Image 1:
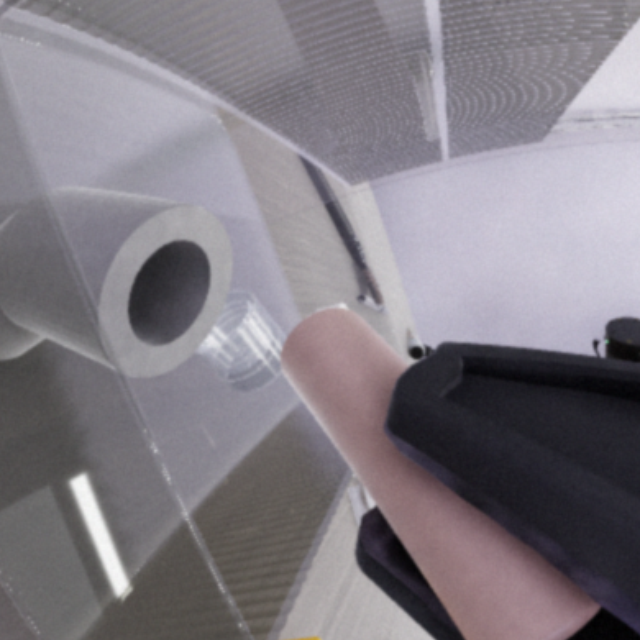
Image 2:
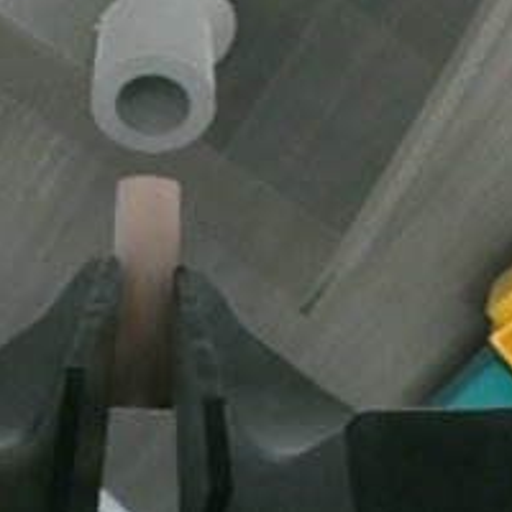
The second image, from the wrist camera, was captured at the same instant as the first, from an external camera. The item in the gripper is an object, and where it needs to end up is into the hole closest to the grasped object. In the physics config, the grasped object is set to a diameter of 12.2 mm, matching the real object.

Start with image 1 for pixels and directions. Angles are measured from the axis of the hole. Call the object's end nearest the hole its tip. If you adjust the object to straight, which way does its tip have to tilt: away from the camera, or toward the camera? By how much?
Toward the camera, 25 degrees

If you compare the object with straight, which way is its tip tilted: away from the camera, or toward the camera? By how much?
Away from the camera, 25 degrees

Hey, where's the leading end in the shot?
(325, 349)

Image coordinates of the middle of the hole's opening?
(171, 293)

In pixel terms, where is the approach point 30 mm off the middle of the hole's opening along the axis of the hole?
(343, 361)

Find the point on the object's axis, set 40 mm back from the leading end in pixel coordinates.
(525, 607)

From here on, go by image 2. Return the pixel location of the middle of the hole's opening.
(152, 105)

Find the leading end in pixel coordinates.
(148, 185)

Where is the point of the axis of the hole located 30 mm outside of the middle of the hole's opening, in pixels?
(150, 197)

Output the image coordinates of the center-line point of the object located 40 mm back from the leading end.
(141, 389)

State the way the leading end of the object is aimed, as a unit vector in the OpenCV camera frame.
[0.03, -0.96, 0.28]

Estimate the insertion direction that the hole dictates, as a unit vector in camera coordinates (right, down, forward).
[0.01, -0.69, 0.72]

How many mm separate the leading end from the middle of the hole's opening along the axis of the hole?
27.0 mm

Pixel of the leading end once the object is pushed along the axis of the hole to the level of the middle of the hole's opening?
(150, 104)

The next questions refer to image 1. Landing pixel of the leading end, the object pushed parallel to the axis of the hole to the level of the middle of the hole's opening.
(172, 290)
